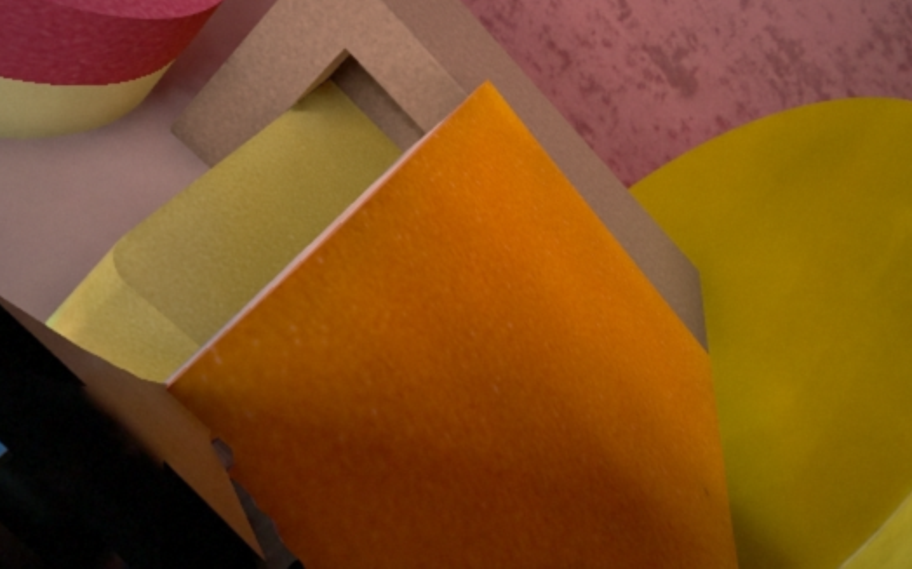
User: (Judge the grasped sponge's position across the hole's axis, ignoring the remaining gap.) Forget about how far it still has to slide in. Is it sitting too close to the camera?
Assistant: Yes
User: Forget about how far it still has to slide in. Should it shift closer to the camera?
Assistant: No
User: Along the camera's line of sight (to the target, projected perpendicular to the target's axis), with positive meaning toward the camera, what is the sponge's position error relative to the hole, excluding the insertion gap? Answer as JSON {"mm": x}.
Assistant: {"mm": 11}
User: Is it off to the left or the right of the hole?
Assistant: right
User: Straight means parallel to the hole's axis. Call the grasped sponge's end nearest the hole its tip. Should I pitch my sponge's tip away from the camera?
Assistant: No.
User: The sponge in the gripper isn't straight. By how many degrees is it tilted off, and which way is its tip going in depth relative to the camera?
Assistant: 6°, tip away from the camera
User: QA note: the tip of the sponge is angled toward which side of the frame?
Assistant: Right
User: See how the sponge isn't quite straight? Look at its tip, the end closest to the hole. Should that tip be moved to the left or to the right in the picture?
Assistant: Left
